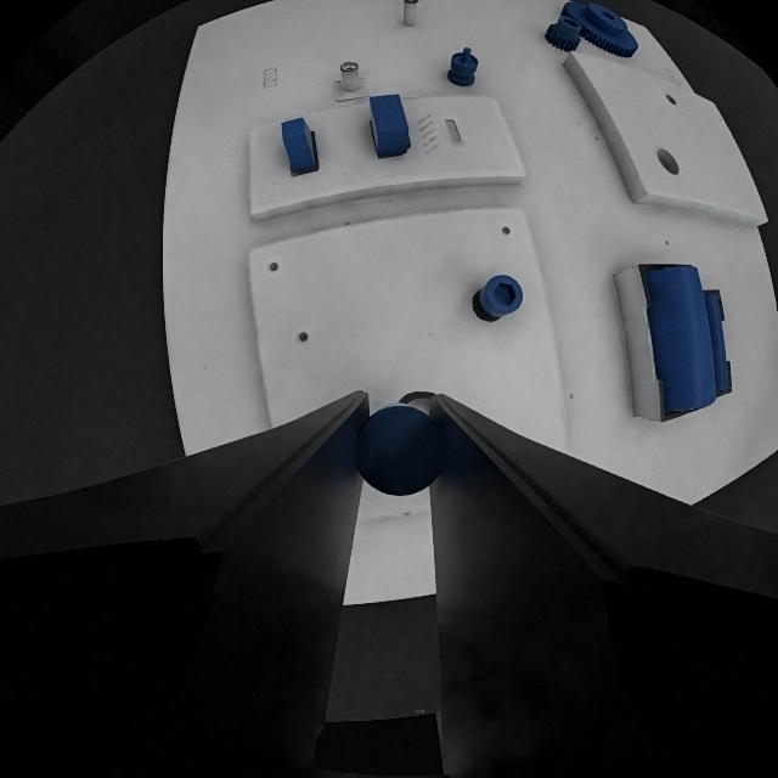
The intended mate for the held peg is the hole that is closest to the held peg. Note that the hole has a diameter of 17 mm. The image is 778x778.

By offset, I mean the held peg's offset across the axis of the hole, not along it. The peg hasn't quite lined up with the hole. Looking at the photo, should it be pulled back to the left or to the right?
It should be pulled back to the right.
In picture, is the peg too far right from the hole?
No
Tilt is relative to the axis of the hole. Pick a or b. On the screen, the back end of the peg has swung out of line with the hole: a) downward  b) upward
b
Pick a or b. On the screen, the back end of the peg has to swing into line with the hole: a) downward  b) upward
a
